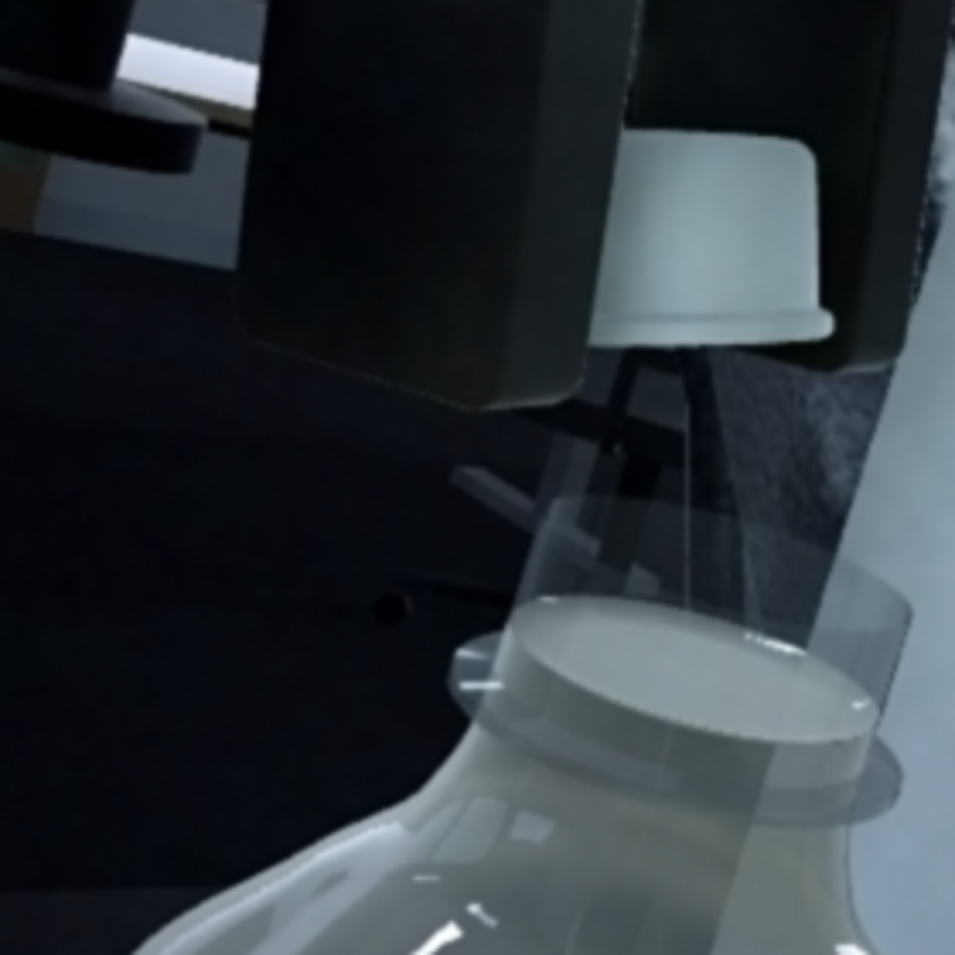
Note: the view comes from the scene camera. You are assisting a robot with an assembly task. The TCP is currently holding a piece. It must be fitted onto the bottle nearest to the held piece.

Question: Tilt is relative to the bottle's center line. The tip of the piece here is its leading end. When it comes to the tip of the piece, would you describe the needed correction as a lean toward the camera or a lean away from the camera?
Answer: Away
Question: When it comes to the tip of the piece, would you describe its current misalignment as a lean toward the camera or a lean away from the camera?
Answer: Toward
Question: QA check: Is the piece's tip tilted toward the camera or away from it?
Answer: The tip is tilted 5° toward the camera.
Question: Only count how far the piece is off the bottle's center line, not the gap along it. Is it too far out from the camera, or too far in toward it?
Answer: Too far in toward the camera, 3.4 mm.
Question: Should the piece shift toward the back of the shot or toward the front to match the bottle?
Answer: Toward the back
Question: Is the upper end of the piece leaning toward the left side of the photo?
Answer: Yes
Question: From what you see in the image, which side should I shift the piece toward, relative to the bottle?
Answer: The right
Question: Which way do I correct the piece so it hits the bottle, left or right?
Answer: right
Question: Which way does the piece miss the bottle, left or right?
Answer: left
